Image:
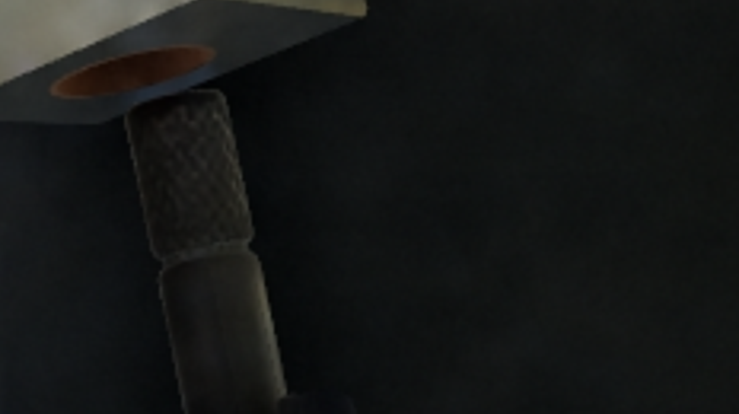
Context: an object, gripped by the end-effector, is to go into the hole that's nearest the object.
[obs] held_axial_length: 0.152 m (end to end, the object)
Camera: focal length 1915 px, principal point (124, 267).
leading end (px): (173, 99)
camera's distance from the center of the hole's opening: 16.4 cm
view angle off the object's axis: 81°
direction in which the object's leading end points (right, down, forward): [-0.20, -0.98, 0.07]
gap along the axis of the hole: 1.3 mm
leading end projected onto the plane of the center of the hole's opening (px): (169, 85)
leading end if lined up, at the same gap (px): (136, 87)
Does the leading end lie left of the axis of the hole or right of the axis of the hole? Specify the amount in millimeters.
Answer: 2.9 mm right
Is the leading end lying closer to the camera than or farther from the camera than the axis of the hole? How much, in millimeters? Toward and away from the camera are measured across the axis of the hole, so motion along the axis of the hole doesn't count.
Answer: 8.3 mm farther
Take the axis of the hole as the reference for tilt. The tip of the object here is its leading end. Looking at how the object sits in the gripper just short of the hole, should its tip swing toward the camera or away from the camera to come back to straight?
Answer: Its tip should swing 4° away from the camera.
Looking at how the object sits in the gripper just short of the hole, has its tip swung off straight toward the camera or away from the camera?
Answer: Its tip has swung 4° toward the camera.
